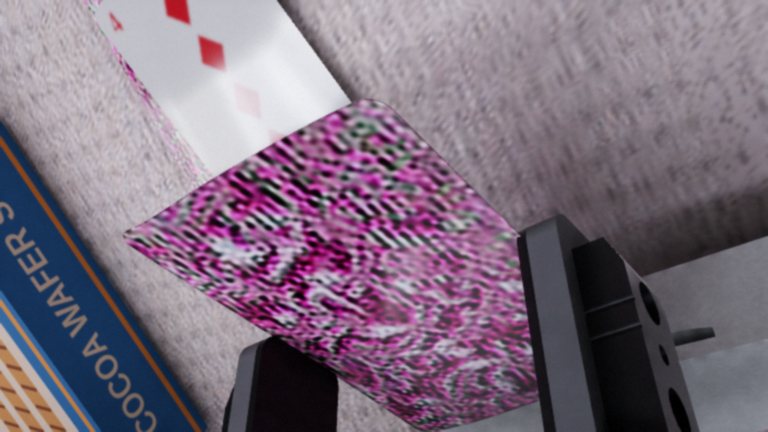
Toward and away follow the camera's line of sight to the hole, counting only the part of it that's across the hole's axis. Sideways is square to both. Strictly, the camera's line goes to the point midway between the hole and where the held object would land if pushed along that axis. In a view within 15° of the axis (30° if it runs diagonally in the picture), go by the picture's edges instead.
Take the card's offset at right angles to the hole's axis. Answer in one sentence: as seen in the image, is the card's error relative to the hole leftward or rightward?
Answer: Its error is leftward.

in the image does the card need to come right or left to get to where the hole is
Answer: right

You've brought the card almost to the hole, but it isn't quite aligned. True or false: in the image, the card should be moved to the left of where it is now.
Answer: False

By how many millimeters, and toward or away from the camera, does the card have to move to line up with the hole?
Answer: 5 mm away from the camera.

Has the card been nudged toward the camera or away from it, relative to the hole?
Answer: Toward it

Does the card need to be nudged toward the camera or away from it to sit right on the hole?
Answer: Away from it

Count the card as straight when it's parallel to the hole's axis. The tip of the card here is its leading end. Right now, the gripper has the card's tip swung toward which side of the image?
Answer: Right
